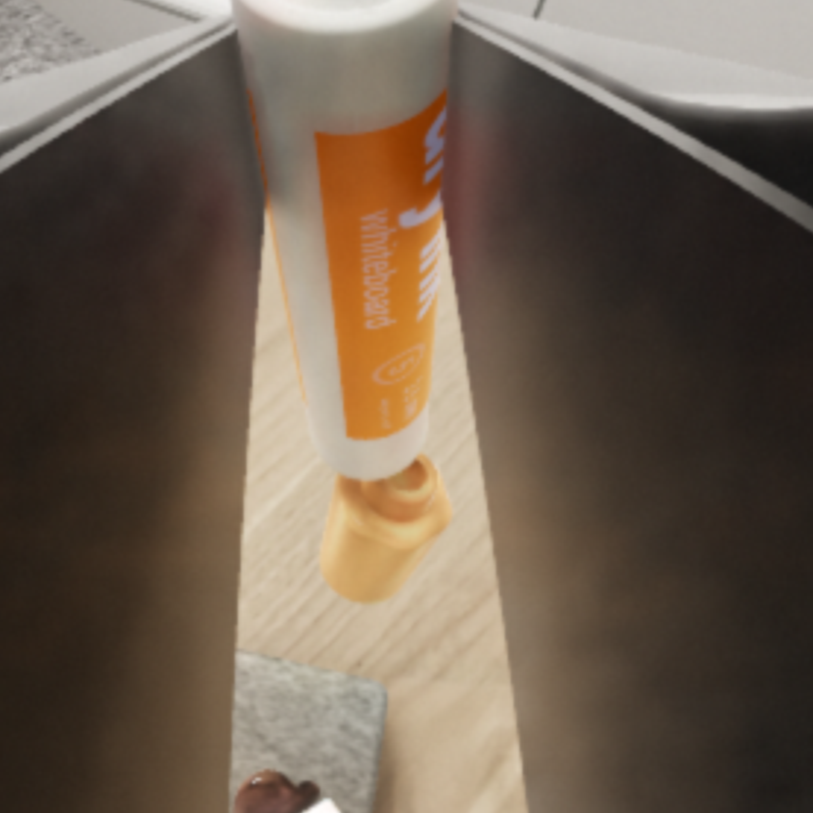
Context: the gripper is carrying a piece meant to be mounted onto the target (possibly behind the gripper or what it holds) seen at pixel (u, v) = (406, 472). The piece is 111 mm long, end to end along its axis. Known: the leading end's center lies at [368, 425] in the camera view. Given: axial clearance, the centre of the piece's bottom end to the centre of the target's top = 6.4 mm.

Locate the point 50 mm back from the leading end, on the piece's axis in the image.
[358, 245]
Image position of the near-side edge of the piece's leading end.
[348, 478]
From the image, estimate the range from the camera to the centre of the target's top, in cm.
16.0 cm
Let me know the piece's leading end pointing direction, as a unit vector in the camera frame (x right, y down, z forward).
[0.01, 0.38, 0.92]
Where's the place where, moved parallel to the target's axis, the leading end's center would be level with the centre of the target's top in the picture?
[358, 450]
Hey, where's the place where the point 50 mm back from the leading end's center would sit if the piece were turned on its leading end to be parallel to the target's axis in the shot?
[469, 165]
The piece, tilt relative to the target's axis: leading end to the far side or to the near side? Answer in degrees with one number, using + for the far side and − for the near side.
20
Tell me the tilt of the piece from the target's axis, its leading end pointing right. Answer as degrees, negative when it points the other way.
8
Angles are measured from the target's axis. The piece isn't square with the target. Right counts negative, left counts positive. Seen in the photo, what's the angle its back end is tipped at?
8°
